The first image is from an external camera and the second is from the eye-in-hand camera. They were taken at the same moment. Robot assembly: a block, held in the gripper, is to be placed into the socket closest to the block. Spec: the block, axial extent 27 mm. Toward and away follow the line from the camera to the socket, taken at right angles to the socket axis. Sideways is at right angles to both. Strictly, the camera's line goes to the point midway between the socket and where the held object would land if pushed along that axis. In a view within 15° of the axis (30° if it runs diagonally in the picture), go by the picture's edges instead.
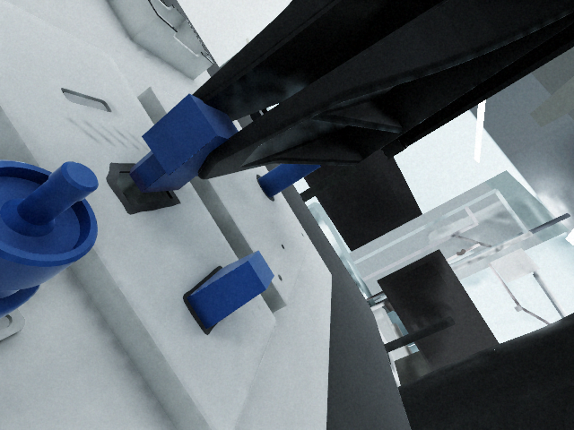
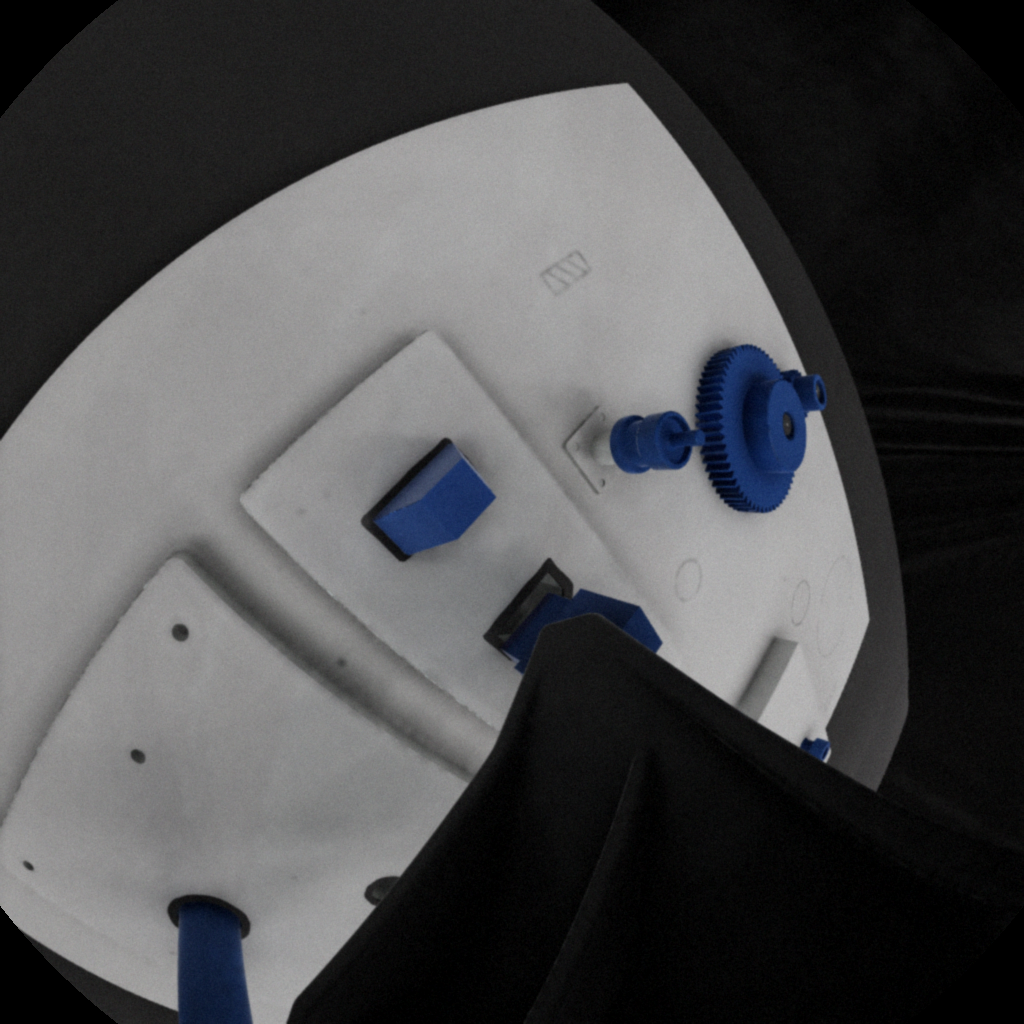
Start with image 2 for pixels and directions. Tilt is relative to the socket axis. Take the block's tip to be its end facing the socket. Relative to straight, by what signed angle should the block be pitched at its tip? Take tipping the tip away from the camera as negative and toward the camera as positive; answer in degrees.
-3°
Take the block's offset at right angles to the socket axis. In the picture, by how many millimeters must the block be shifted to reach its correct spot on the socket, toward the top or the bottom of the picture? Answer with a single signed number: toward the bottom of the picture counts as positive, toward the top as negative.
-3 mm
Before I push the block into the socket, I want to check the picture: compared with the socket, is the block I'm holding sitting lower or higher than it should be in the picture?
lower
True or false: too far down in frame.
True
